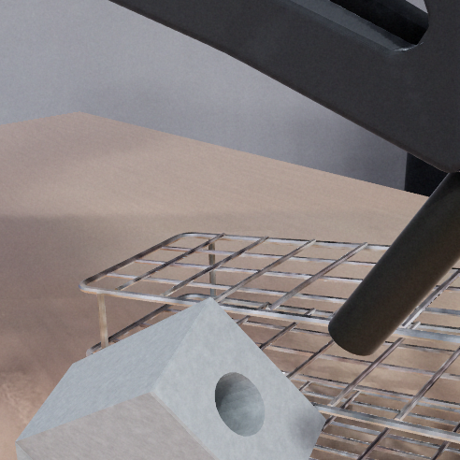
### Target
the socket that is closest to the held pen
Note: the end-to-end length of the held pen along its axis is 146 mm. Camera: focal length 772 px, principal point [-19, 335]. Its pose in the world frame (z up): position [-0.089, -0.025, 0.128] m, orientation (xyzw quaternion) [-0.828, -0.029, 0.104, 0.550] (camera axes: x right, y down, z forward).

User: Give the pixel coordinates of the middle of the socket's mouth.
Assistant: [240, 404]

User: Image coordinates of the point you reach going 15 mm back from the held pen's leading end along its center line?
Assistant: [411, 265]

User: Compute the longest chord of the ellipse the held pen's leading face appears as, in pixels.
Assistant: 56

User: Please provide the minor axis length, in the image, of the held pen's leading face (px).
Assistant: 29

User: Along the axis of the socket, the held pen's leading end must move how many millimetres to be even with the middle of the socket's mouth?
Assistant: 27.1 mm

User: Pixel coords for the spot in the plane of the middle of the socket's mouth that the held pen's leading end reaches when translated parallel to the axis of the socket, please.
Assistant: [221, 383]

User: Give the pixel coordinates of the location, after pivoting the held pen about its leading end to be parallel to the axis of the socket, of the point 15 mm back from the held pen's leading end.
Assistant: [446, 306]

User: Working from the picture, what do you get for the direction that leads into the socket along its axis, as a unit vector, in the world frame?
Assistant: [-0.63, 0.57, -0.52]

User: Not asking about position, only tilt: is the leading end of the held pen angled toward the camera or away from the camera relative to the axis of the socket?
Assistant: away

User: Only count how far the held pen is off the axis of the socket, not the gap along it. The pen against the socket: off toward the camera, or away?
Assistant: toward the camera

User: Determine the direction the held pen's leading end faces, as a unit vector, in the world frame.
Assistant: [-0.40, 0.35, -0.85]

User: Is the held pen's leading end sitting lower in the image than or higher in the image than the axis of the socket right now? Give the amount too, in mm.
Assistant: 4.5 mm higher

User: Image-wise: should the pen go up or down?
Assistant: Down

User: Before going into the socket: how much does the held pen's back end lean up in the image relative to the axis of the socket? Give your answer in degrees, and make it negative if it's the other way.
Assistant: 26

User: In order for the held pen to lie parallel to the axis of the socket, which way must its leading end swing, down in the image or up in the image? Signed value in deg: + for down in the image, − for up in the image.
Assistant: -26
